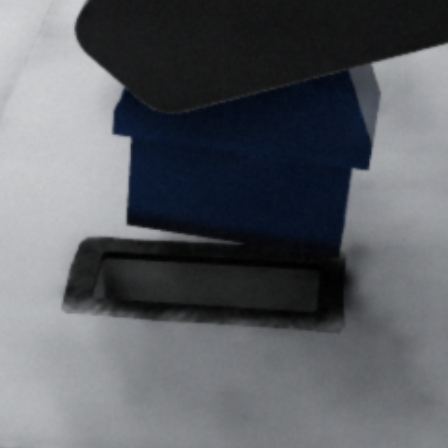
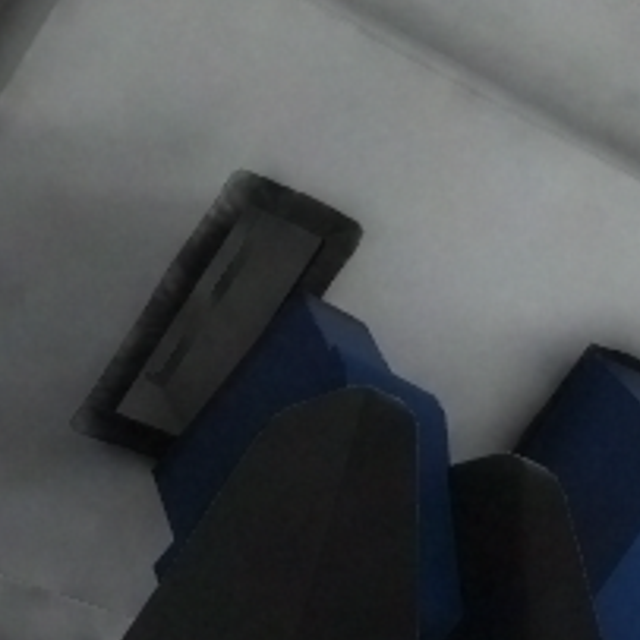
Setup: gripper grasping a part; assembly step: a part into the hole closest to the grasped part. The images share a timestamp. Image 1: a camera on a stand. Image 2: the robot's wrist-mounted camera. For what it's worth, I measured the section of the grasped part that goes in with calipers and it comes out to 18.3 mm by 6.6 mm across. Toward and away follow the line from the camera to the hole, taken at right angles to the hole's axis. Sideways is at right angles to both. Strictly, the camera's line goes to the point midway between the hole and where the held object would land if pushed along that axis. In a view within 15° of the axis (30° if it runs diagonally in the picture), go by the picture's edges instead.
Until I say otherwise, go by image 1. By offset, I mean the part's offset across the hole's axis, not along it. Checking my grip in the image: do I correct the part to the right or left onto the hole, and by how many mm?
Left, 3 mm
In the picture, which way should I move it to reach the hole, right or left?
left
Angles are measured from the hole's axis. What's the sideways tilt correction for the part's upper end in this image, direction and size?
Left, 5°
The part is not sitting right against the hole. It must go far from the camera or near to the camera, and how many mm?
Near to the camera, by 3 mm.
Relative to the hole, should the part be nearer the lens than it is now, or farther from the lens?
Nearer
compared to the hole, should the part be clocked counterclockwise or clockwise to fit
counterclockwise
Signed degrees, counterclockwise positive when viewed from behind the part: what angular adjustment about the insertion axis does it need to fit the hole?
+3
